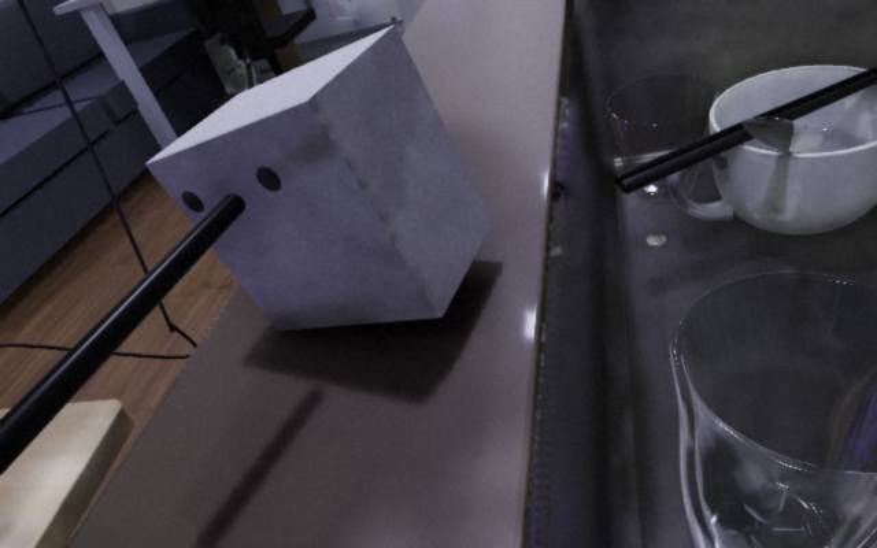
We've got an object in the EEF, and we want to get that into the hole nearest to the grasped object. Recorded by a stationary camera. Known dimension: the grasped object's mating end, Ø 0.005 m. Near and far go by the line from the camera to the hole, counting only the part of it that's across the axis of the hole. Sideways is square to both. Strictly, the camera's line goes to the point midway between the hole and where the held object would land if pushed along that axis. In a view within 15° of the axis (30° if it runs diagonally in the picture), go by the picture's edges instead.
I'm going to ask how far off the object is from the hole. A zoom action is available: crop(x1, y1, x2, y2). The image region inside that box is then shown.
crop(140, 120, 310, 290)
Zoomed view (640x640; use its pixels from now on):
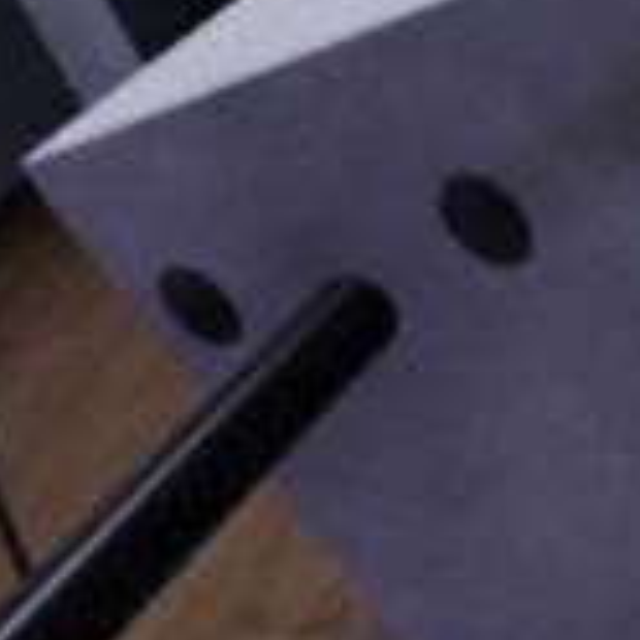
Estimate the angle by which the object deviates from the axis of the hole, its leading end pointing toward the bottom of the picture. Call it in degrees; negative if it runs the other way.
-2
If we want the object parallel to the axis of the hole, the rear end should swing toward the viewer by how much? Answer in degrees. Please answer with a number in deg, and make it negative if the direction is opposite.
5
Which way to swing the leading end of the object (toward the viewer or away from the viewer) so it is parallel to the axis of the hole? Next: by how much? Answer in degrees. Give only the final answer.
5° away
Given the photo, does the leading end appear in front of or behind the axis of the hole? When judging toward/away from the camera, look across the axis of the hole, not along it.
behind
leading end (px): (370, 298)
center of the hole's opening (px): (484, 220)
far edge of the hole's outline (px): (459, 244)
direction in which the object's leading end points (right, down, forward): [0.40, -0.70, 0.59]
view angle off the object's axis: 59°
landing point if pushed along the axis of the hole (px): (420, 251)
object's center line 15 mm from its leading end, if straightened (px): (187, 471)
